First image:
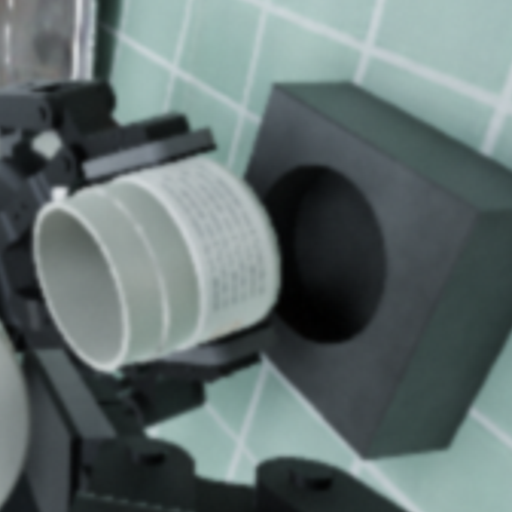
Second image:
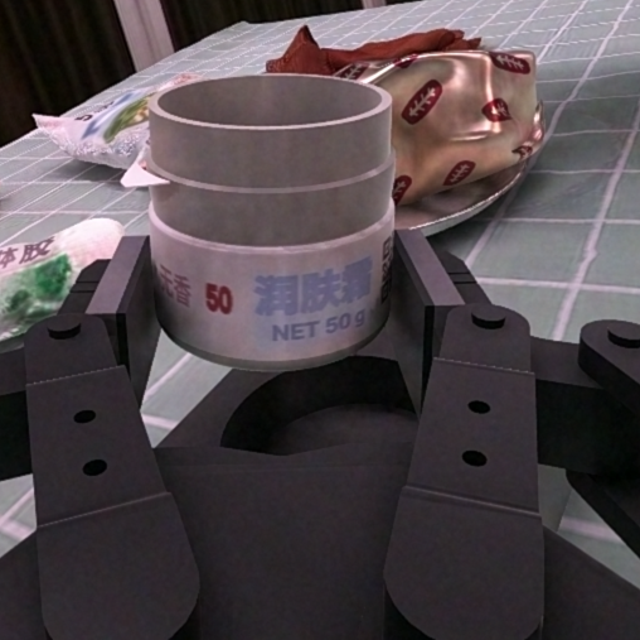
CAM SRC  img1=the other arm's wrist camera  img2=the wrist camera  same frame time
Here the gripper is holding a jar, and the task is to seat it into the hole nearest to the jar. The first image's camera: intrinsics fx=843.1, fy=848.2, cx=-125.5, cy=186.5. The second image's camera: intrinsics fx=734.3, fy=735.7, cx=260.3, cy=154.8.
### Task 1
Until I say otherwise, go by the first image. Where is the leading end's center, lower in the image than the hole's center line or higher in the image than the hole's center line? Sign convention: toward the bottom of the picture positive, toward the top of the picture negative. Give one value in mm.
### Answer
-6.2

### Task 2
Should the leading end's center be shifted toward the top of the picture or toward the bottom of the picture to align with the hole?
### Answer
Down

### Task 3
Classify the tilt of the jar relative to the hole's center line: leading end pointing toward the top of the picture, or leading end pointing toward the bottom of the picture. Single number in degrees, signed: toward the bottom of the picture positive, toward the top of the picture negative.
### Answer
-13

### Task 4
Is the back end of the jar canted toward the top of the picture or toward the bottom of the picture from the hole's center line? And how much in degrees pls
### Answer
Down, 13 deg

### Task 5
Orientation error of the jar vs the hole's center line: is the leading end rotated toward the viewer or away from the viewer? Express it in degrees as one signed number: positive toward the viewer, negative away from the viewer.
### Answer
0

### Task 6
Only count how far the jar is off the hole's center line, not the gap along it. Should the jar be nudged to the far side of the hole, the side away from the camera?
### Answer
Yes

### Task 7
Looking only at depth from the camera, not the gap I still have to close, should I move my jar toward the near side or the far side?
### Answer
Toward the far side.
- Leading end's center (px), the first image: (222, 237)
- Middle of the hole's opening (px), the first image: (313, 253)
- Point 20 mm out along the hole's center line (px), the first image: (252, 258)
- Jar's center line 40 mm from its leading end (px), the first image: (96, 279)
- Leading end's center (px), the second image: (272, 312)
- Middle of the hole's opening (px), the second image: (331, 425)
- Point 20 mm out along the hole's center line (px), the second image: (311, 347)
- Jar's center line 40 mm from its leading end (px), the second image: (269, 127)
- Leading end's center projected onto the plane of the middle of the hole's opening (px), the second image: (303, 428)
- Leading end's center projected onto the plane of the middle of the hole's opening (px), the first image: (313, 231)

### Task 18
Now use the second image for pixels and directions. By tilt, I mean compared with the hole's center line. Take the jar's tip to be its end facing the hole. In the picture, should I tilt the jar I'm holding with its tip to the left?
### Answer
No

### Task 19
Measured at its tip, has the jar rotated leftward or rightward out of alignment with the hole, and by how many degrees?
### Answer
Leftward, 13°
